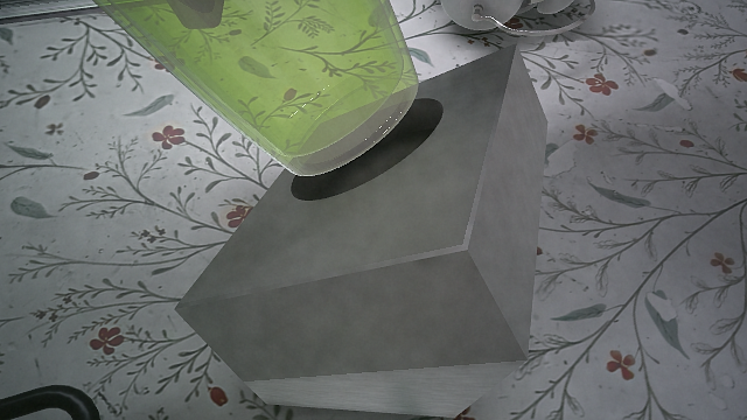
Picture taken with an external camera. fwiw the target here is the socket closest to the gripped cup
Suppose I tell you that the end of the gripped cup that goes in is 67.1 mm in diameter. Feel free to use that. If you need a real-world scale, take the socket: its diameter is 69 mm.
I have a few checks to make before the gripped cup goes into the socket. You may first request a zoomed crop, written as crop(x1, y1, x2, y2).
crop(220, 0, 570, 350)
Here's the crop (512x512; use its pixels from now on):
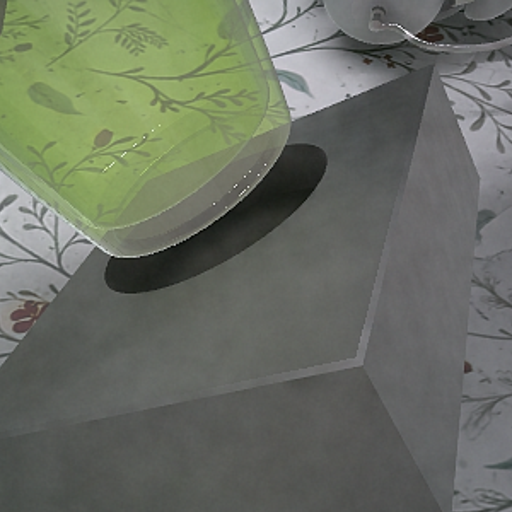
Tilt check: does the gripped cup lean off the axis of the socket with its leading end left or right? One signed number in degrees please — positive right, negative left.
5
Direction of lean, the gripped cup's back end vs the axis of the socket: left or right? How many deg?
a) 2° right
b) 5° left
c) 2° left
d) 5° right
b
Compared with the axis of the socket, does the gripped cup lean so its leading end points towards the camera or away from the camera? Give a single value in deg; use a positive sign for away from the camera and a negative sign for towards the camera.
6
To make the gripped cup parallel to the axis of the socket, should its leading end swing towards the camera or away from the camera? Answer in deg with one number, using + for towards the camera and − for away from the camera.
6
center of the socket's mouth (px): (211, 213)
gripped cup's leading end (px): (194, 179)
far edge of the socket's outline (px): (193, 183)
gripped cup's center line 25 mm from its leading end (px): (138, 104)
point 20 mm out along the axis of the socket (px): (174, 151)
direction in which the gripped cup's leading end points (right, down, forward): [0.54, 0.67, 0.51]
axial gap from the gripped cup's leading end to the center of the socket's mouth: 10.7 mm
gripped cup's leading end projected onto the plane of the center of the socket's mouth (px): (213, 212)
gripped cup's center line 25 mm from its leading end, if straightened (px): (144, 96)
